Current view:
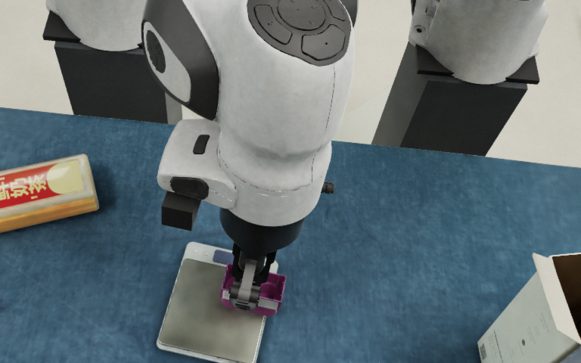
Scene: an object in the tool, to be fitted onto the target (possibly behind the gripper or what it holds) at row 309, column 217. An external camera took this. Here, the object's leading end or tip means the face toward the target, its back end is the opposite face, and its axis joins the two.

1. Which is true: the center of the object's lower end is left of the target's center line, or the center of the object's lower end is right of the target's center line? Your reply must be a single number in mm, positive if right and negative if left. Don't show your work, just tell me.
33
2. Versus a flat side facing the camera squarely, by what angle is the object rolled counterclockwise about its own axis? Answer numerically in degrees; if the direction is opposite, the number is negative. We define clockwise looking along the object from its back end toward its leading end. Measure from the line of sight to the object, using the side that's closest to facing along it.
-1
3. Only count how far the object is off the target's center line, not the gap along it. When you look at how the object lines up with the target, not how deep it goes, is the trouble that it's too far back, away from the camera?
Yes
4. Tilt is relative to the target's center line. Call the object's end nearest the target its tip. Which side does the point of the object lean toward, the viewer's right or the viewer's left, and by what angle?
The viewer's left, 3°
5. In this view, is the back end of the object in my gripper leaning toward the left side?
No
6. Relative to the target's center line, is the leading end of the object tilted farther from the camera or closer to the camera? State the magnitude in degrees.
Closer, 8 deg
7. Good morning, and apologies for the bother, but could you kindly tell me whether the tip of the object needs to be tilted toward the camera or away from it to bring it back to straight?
Away
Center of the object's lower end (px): [250, 300]
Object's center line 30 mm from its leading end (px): [253, 286]
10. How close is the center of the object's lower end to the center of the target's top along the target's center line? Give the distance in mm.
Can't tell exactly from this far: probably 0 to 68 mm. A closer look would help.
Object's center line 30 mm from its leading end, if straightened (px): [251, 289]
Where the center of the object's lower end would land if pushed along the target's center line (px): [250, 302]
